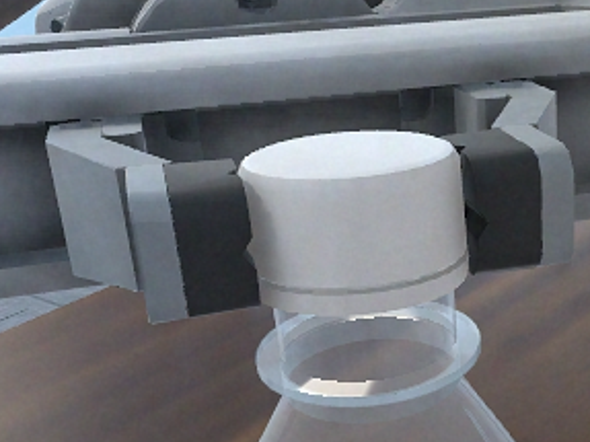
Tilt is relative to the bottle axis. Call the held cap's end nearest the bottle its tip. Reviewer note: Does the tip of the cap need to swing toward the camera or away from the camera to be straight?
The tip needs to swing 4° away from the camera.
